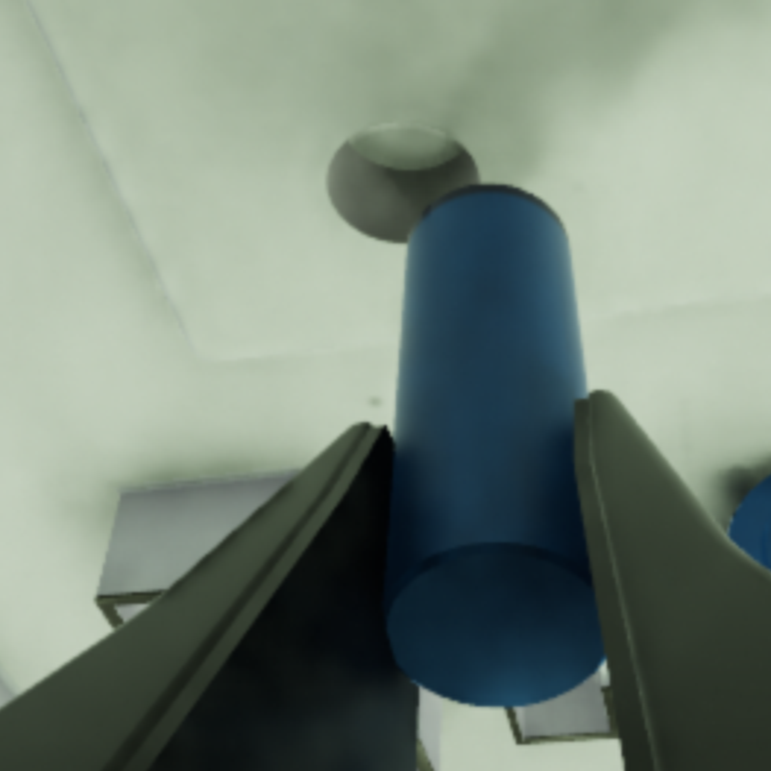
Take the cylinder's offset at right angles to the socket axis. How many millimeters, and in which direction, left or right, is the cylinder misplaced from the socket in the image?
9.0 mm, right

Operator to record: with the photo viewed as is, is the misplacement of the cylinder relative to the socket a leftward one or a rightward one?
Rightward

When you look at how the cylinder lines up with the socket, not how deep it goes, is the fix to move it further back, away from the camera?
Yes

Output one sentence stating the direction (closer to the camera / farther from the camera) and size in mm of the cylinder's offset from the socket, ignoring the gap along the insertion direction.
The cylinder is 4.8 mm closer to the camera.

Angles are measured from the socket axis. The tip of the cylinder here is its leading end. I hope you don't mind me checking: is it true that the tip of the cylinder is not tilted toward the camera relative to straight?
Yes
